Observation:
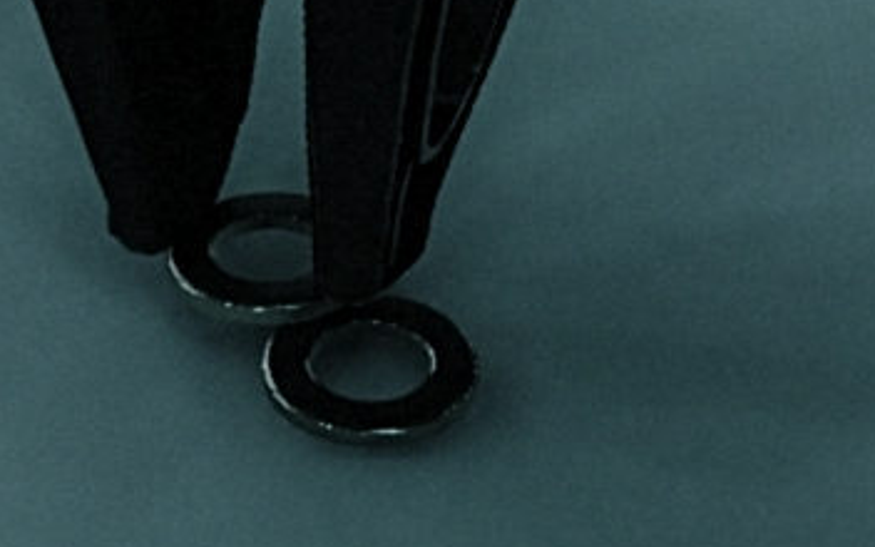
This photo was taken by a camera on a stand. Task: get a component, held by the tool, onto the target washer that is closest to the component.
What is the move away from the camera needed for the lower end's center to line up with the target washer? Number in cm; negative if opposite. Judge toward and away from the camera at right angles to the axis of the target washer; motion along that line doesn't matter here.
-1.0
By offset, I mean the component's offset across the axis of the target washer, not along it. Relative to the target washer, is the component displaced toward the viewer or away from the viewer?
Away from the viewer
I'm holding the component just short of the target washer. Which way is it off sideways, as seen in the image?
Left.
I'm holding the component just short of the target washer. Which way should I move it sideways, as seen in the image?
Right.
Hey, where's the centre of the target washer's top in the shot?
[370, 358]
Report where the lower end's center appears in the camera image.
[270, 263]
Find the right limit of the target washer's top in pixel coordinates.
[481, 359]
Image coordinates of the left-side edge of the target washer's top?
[260, 356]
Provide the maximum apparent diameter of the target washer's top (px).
219
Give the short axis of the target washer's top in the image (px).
142
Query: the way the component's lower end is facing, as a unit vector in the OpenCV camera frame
[0.07, 0.78, 0.63]
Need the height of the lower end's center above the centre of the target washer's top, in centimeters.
0.3
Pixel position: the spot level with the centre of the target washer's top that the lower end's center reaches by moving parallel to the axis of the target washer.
[270, 287]
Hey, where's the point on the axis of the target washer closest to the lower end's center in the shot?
[371, 333]
